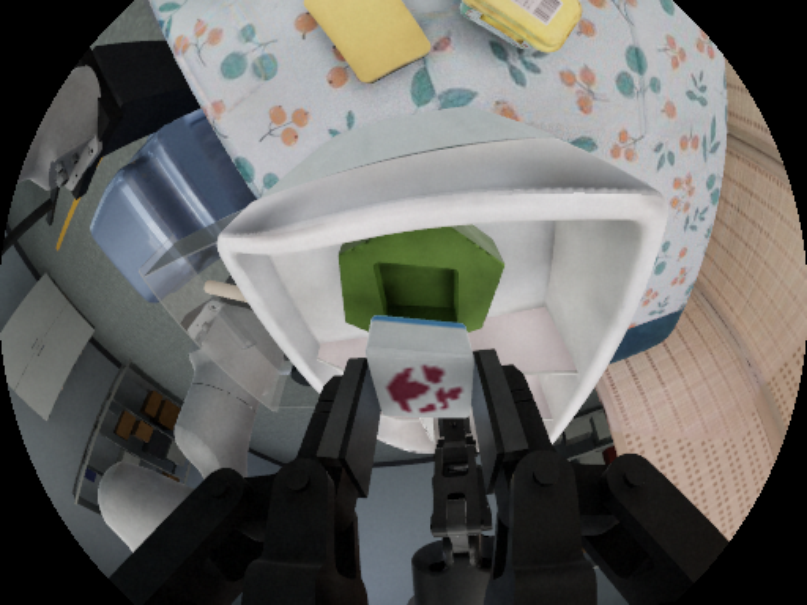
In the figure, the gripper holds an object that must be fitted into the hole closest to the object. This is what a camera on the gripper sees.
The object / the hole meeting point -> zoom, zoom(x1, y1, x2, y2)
zoom(330, 210, 550, 430)
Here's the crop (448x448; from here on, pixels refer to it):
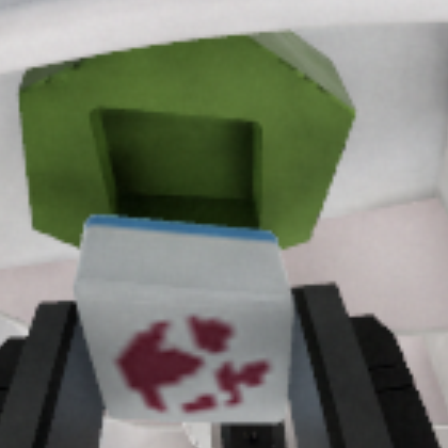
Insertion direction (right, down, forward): [0.00, -0.68, 0.73]
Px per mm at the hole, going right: 5.0
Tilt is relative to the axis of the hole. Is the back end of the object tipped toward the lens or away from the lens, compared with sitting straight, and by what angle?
Toward the lens, 12°
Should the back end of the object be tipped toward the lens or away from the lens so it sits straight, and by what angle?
Away from the lens, 12°
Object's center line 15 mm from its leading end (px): (191, 350)
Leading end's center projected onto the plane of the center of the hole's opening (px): (182, 188)
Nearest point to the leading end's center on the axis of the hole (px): (188, 276)
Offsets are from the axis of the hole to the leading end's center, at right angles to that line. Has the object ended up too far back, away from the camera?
Yes
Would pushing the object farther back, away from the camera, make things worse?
Yes
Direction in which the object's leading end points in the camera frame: [0.02, -0.52, 0.86]
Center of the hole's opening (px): (182, 176)
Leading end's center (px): (188, 287)
